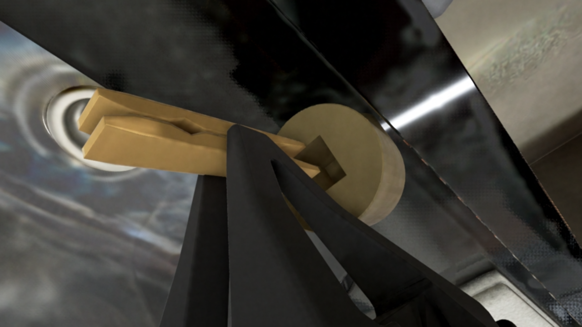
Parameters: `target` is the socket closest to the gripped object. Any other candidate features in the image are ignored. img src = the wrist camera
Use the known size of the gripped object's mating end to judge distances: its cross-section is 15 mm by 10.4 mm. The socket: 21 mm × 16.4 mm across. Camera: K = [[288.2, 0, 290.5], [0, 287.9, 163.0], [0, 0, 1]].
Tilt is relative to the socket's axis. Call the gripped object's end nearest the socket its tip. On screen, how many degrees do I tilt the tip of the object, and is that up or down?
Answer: 2°, down
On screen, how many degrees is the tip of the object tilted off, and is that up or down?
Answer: 2°, up
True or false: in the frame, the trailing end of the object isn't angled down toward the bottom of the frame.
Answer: False
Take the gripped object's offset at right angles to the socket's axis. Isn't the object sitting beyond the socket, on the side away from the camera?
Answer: Yes
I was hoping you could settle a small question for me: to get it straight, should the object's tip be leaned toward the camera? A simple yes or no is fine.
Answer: No
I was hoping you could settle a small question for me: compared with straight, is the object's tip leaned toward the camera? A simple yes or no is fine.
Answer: Yes
